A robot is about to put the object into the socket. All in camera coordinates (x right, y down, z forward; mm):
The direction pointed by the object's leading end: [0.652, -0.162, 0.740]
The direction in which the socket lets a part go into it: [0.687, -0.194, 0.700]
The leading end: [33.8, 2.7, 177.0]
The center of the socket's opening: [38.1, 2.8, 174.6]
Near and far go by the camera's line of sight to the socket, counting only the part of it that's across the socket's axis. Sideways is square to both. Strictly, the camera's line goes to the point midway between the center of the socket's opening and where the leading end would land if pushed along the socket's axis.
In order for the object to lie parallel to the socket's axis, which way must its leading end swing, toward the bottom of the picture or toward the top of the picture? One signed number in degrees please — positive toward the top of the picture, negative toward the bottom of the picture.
0.8

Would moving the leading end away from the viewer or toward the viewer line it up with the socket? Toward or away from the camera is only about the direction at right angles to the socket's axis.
Toward

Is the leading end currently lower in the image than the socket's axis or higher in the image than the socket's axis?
Higher

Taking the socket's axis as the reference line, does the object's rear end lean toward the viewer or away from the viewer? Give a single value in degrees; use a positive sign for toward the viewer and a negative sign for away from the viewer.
3.5
